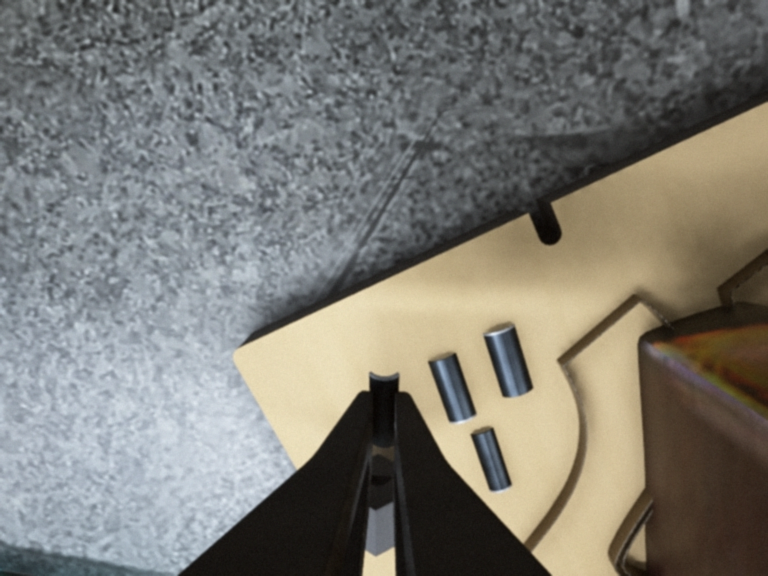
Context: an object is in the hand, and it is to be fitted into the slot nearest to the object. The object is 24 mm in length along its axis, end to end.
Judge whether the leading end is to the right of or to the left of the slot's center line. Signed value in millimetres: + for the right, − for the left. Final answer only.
1.8
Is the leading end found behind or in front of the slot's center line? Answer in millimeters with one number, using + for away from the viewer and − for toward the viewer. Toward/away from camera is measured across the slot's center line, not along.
4.4
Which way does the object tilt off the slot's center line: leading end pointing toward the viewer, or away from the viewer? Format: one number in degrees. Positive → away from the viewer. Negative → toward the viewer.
1
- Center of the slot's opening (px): [376, 480]
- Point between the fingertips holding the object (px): [384, 411]
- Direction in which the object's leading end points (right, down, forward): [0.00, 0.82, 0.57]
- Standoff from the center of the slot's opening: 8.3 mm
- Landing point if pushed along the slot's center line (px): [383, 465]
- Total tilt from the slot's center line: 1 degree
